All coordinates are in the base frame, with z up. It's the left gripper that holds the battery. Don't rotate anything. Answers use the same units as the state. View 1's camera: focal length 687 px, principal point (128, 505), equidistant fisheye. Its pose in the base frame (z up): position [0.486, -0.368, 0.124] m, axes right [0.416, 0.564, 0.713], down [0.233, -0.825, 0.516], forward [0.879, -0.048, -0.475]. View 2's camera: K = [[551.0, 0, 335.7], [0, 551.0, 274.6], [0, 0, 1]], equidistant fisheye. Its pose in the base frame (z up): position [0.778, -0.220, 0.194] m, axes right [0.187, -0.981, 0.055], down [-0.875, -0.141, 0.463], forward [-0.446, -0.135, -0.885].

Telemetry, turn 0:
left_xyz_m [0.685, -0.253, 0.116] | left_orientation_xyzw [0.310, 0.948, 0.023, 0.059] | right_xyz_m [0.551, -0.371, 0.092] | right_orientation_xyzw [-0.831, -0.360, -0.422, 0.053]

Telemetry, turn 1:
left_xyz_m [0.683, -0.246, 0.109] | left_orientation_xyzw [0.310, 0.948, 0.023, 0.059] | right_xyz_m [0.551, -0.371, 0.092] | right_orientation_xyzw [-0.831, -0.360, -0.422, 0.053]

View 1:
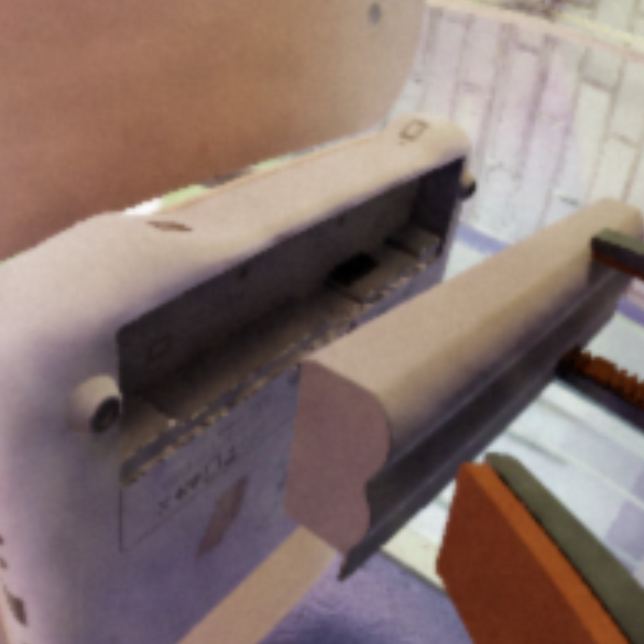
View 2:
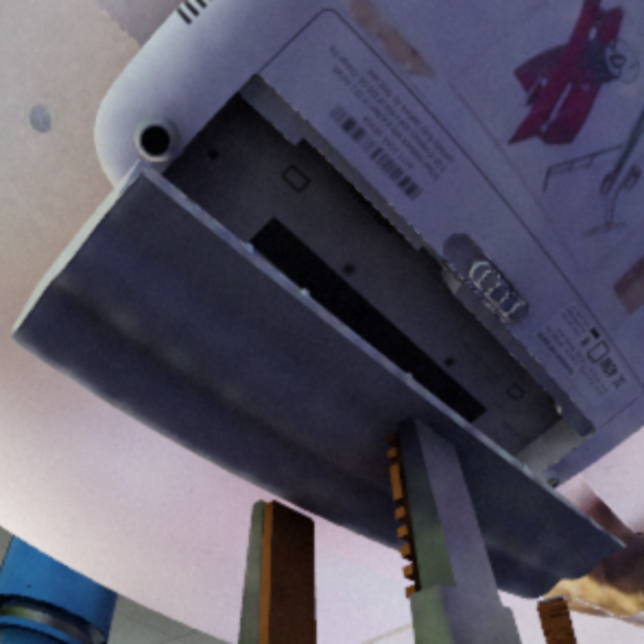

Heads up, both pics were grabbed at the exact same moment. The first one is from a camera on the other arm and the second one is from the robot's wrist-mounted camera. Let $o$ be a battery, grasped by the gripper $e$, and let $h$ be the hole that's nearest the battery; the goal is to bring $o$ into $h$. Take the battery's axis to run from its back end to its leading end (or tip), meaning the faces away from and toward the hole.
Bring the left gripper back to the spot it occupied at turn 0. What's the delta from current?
[0.002, -0.007, 0.007]

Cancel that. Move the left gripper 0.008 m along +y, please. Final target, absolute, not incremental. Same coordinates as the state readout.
[0.683, -0.238, 0.109]
